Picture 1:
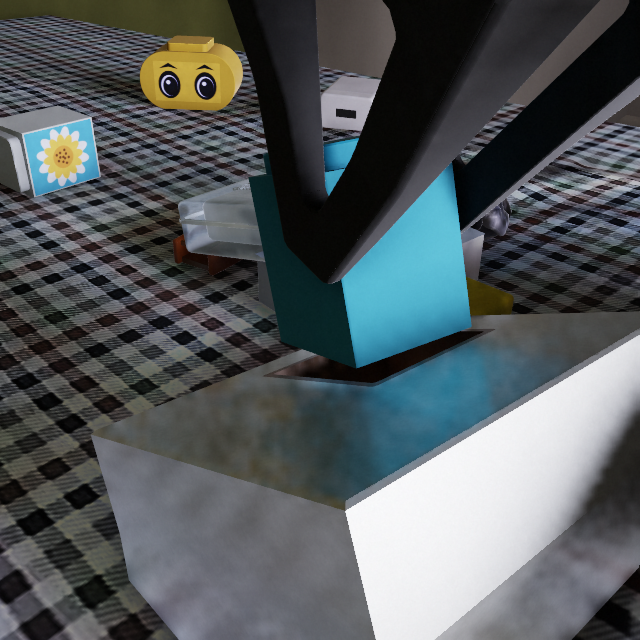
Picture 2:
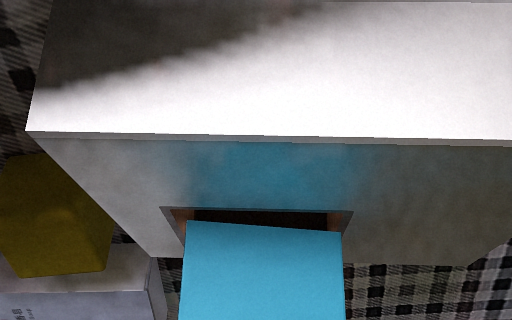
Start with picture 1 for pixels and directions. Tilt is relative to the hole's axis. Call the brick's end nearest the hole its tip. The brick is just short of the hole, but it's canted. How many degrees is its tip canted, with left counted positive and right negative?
+4°
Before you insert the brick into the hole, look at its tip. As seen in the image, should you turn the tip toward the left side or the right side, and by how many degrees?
The right side, 4 degrees
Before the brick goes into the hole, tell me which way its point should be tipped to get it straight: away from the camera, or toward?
Toward
